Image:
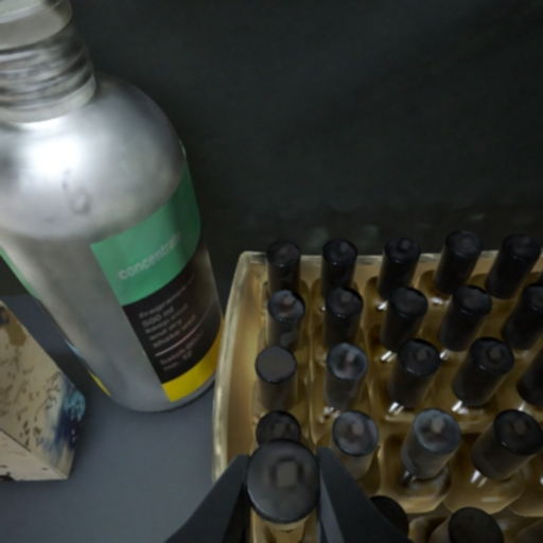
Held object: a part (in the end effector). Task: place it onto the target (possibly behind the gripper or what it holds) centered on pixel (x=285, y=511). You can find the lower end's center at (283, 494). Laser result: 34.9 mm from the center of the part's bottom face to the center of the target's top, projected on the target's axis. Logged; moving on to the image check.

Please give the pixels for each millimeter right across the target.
3.2
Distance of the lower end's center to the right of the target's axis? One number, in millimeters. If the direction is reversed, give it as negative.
0.3
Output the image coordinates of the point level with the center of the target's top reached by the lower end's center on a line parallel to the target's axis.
(286, 523)
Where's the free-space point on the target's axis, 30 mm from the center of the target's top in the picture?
(282, 485)
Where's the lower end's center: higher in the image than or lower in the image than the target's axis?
lower
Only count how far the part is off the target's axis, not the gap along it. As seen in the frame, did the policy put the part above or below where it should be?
Below
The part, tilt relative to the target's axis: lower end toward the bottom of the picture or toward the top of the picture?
up
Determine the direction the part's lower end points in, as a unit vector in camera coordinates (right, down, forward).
[0.03, 0.51, 0.86]
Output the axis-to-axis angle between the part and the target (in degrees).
8.2°
